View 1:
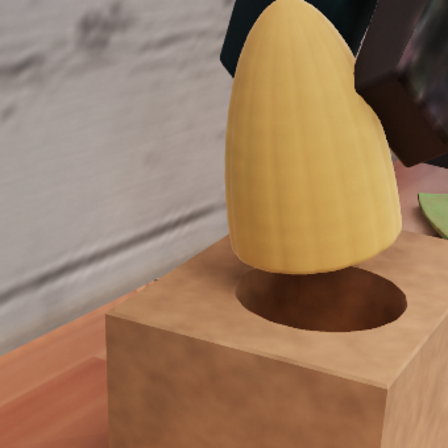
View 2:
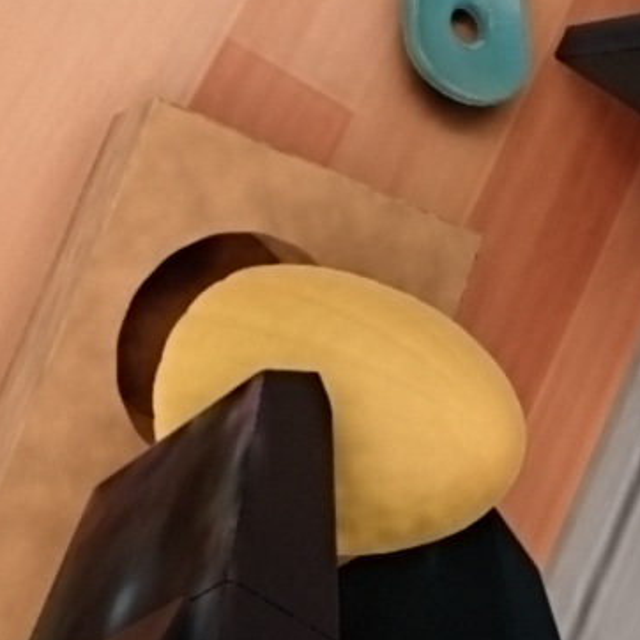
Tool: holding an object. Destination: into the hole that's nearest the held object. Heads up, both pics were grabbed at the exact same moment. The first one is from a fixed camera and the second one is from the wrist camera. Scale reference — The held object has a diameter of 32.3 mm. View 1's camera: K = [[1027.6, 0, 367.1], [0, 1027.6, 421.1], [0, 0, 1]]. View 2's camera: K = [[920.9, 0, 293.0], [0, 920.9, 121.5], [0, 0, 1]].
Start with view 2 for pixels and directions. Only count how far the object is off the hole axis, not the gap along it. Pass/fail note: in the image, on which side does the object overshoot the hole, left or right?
Right
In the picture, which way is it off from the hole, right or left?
right
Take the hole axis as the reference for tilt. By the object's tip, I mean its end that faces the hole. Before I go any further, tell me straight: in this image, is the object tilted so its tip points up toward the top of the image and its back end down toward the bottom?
No
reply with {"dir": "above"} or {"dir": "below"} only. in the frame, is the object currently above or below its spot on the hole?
{"dir": "below"}
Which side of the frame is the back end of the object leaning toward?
Right
